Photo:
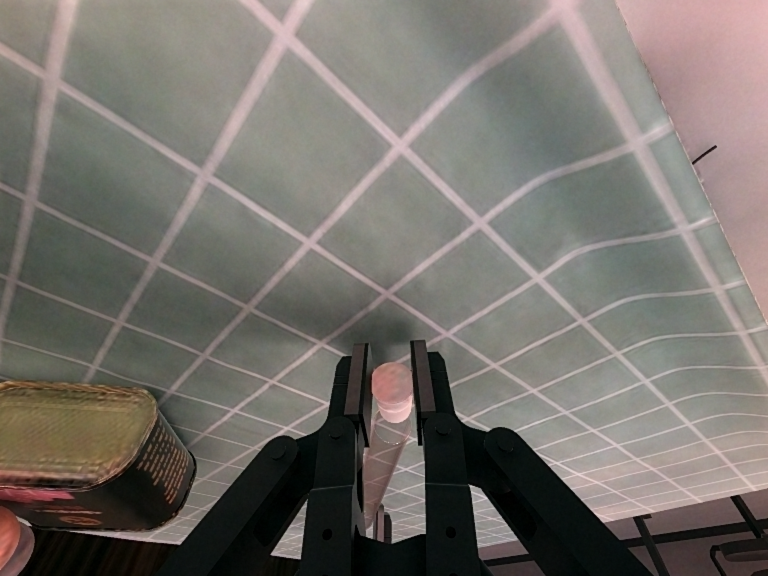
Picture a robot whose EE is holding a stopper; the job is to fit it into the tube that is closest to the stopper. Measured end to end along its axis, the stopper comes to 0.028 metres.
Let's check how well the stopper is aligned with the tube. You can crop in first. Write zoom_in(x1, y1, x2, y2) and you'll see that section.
zoom_in(320, 360, 440, 480)
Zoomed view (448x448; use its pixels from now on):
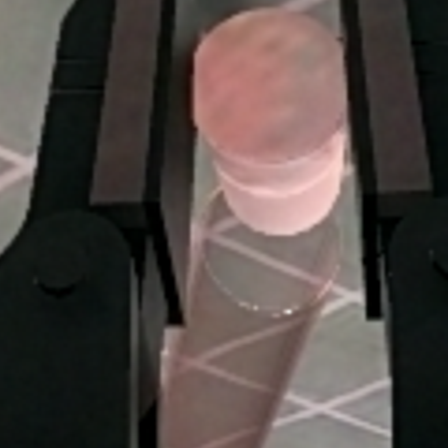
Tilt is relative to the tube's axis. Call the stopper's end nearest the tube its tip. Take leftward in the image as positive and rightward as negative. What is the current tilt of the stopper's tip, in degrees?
-10°
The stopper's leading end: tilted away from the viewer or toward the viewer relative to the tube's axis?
Away
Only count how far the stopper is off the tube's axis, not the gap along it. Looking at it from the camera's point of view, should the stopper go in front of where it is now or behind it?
front
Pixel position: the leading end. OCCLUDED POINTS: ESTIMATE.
(281, 177)
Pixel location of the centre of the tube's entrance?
(269, 237)
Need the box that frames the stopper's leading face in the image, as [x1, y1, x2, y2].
[222, 121, 340, 238]
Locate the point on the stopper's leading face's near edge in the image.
(264, 235)
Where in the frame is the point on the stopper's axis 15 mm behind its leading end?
(275, 128)
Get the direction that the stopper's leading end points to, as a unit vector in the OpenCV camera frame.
[0.08, 0.68, 0.73]
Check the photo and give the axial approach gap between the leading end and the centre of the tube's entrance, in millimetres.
2.8
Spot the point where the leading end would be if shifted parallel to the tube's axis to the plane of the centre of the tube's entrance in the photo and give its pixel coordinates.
(278, 187)
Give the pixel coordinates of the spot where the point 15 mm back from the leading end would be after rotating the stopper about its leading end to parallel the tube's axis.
(298, 121)
